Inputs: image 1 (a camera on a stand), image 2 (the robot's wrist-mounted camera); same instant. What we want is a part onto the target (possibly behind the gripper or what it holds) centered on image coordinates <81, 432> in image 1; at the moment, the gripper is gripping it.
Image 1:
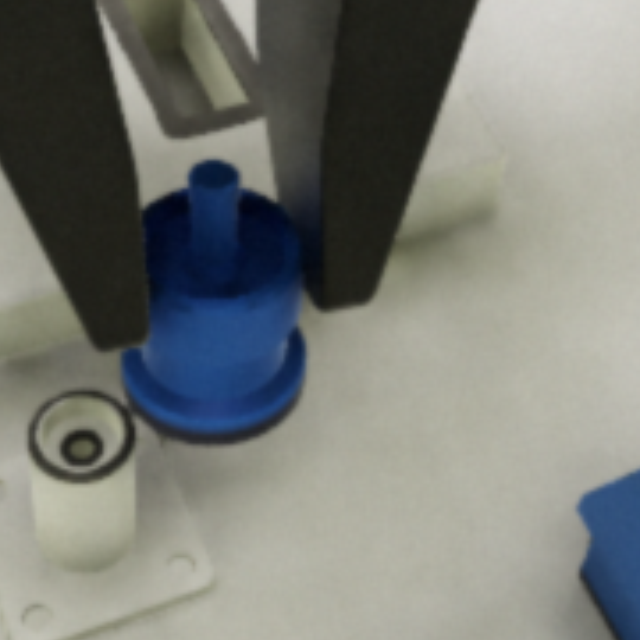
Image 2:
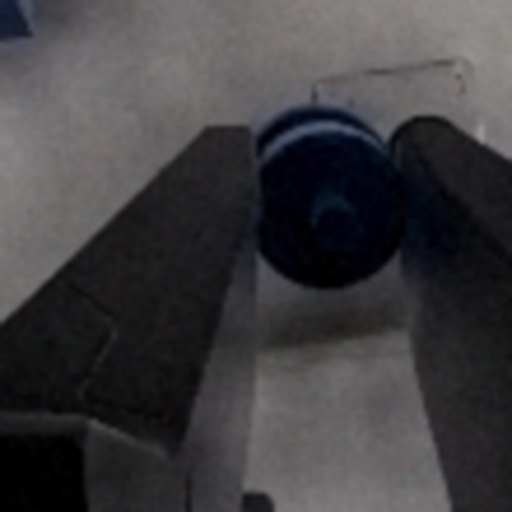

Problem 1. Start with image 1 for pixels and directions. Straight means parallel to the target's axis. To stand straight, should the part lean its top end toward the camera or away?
toward

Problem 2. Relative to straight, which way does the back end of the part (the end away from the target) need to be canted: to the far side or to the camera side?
Camera side

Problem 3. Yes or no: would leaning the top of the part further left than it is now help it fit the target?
no

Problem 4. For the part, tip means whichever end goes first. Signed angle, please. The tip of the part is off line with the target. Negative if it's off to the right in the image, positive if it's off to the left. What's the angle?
-1.5°

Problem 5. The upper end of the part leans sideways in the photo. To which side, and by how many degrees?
Left, 1.5°

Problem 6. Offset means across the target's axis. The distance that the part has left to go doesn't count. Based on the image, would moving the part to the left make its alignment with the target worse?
No

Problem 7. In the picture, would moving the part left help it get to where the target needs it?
Yes

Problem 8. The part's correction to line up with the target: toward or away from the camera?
Toward

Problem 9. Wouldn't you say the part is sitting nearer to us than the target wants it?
No

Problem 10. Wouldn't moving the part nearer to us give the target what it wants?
Yes
